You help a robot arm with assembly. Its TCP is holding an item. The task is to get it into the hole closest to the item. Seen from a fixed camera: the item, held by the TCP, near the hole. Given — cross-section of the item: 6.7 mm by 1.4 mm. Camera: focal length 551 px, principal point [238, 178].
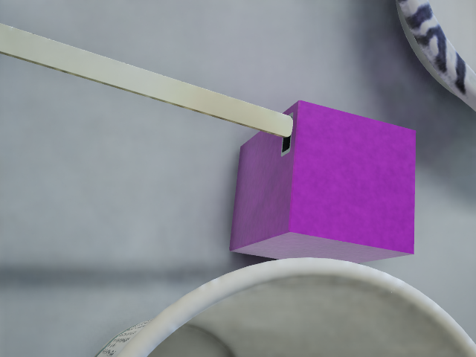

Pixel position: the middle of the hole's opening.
[287, 134]
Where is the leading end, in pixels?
[291, 128]
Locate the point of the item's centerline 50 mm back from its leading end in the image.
[130, 78]
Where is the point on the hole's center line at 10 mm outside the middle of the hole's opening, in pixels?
[257, 127]
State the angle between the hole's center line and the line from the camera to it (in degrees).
68°
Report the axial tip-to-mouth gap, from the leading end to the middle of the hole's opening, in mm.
3.0 mm
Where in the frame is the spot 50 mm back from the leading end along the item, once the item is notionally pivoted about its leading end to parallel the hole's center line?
[124, 87]
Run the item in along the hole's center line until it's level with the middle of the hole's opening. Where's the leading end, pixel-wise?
[300, 130]
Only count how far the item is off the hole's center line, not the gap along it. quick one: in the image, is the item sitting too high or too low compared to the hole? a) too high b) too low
a
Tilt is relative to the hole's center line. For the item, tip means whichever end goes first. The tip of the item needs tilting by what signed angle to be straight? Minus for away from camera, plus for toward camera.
+8°
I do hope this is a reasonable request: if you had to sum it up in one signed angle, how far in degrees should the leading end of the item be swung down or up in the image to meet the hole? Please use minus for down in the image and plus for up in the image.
+3°
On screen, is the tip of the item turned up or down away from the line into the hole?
down
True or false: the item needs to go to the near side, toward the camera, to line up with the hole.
False
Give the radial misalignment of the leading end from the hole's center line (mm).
9.9 mm
